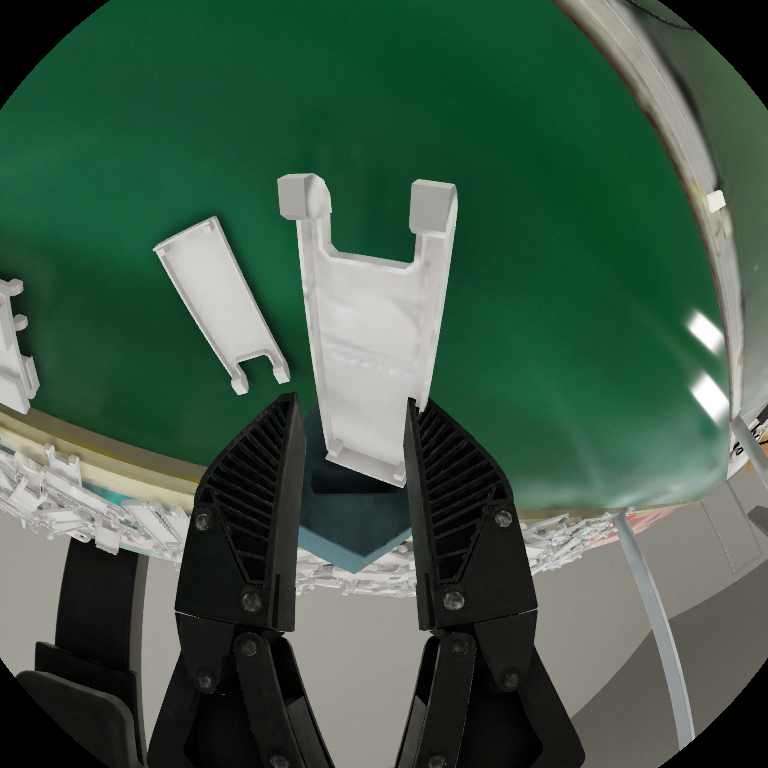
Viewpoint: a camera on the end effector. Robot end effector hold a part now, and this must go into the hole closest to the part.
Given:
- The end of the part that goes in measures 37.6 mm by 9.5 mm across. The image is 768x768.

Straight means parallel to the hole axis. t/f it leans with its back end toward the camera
true

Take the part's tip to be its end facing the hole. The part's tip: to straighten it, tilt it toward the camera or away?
Toward, by 3°.

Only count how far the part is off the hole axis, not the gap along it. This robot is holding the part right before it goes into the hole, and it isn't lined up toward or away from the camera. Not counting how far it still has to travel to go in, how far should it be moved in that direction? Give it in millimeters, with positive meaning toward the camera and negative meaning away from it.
+2.6 mm

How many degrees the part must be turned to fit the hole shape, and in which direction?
30° counterclockwise

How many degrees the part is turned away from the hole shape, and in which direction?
30° clockwise

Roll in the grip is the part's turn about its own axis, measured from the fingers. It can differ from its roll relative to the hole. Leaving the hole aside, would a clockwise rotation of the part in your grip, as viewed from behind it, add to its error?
Yes

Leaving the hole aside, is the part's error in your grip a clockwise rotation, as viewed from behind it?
Yes

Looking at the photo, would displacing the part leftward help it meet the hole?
Yes

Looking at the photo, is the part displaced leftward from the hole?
No

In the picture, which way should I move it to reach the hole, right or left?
left

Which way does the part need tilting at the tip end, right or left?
Left

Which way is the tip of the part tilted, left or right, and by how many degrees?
Right, 10 degrees

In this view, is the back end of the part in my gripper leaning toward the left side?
Yes
